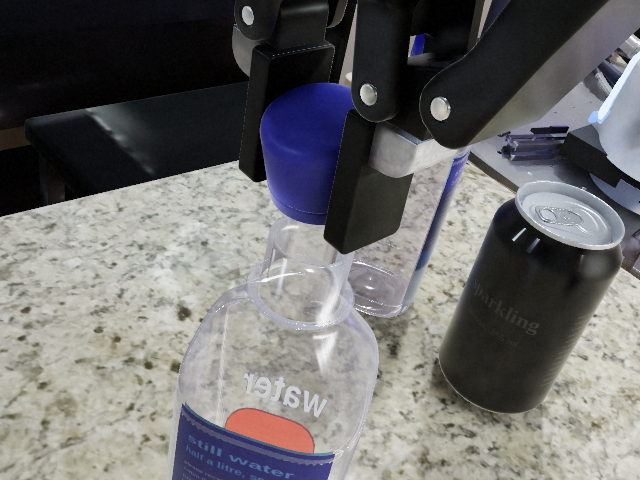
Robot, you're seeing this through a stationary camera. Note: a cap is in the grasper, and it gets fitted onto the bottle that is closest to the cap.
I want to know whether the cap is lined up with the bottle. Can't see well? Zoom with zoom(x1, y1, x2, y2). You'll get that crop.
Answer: zoom(180, 40, 430, 290)
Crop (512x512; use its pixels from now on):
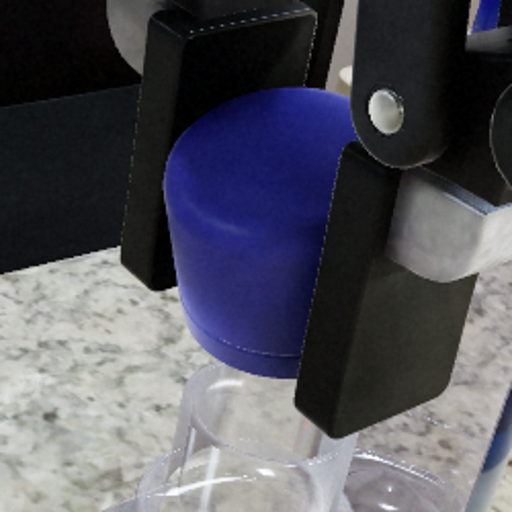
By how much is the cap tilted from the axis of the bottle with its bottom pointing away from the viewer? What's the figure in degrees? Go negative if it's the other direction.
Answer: 15.0
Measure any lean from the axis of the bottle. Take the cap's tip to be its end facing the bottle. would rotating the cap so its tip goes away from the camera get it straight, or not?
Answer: no
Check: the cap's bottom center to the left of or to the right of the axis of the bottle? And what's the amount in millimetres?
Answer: 0.3 mm left
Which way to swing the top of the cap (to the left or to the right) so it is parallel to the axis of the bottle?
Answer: Right
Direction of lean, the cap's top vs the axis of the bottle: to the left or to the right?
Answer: Left
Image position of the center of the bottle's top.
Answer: [271, 409]
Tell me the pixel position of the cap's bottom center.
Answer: [297, 293]
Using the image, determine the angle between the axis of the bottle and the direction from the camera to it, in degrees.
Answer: 53.6
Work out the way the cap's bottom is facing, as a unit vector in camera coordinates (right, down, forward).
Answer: [0.07, 0.64, 0.76]
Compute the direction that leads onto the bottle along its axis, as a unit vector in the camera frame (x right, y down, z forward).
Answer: [-0.19, 0.78, 0.59]
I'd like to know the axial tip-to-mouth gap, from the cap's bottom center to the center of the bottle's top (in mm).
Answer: 19.8
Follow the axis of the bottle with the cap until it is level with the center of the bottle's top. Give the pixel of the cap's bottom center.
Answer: [269, 411]
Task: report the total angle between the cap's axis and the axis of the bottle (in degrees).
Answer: 19.8
